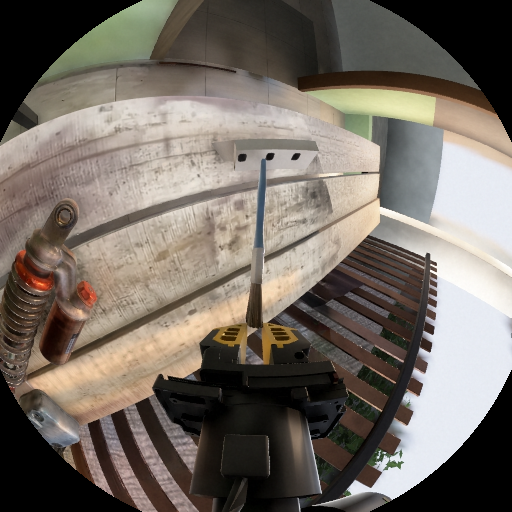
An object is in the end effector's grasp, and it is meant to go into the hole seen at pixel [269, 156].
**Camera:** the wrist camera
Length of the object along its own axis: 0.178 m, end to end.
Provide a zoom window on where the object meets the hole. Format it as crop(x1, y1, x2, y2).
crop(210, 120, 310, 220)
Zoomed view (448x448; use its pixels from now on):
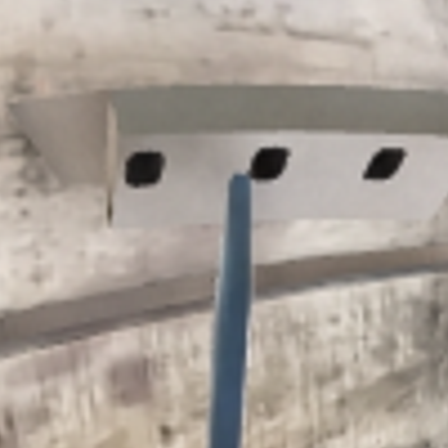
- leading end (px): (240, 174)
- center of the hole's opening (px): (268, 164)
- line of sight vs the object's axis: 56°
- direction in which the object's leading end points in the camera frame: [0.06, -0.99, 0.10]
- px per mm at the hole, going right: 3.7
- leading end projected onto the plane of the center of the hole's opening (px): (233, 143)
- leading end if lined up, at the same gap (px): (275, 194)
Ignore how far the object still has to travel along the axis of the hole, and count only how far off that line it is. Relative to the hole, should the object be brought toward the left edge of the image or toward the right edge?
It should be brought toward the right edge.
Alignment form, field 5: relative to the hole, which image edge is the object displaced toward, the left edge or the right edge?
Left edge
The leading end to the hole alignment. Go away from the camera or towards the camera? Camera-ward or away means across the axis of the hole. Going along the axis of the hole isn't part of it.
away
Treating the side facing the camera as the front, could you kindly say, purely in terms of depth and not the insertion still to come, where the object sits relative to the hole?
In front of it
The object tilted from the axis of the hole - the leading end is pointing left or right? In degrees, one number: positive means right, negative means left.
12
